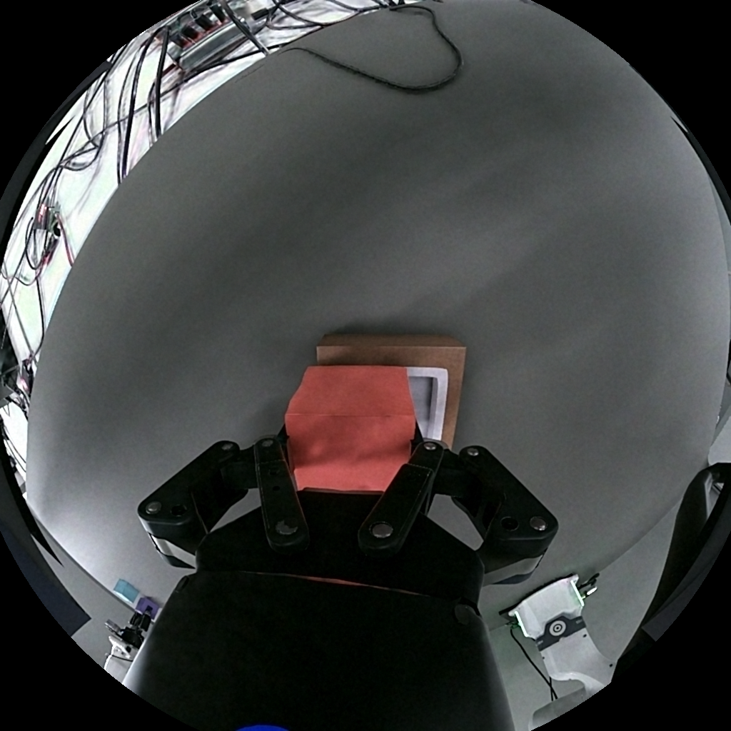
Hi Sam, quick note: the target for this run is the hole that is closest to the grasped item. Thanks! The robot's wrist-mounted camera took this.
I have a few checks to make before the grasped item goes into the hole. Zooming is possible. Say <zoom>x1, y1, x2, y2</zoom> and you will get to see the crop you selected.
<zoom>260, 270, 550, 560</zoom>
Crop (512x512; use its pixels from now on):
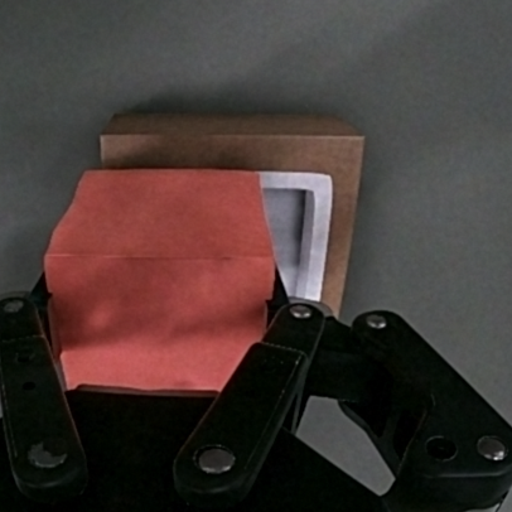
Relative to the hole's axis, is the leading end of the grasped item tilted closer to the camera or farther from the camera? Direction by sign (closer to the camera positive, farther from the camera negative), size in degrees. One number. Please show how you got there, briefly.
Leading end at (173, 243)
50 mm back along its center line: (168, 327)
If it were straight, that would be at (170, 321)
The difference has a component of 5.7 px farther from the camera
At about 2.72 px/mm, that's 5.7 / 2.72 = 2.1 mm
Its tail end leans asin(2.1 / 50) = 2° that way, so its leading end points closer to the camera
=> 2
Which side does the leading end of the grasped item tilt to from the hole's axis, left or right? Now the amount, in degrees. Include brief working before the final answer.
Leading end at (173, 243)
50 mm back along its center line: (168, 327)
If it were straight, that would be at (170, 321)
The difference has a component of 2.8 px left
At about 3.43 px/mm, that's 2.8 / 3.43 = 0.8 mm
Its tail end leans asin(0.8 / 50) = 1° that way, so its leading end points right
=> 1° right
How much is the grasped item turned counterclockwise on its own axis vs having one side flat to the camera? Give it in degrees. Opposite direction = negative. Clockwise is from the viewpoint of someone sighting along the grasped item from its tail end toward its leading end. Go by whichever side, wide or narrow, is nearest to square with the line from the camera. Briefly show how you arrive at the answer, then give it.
Across its leading end, its midline runs from (89, 241) to (259, 243)
Square to the camera, that would run from (88, 236) to (258, 248)
So it's rolled about 4° counterclockwise
=> 4
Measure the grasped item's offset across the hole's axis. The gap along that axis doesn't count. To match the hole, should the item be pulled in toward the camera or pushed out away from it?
Pushed out
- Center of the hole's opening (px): (229, 259)
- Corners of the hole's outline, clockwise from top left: (144, 187), (318, 187), (301, 319), (149, 321)
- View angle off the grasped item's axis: 30°
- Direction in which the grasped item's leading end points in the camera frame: [0.01, -0.36, 0.93]
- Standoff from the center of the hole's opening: 5.8 mm
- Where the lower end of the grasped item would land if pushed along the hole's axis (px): (174, 236)
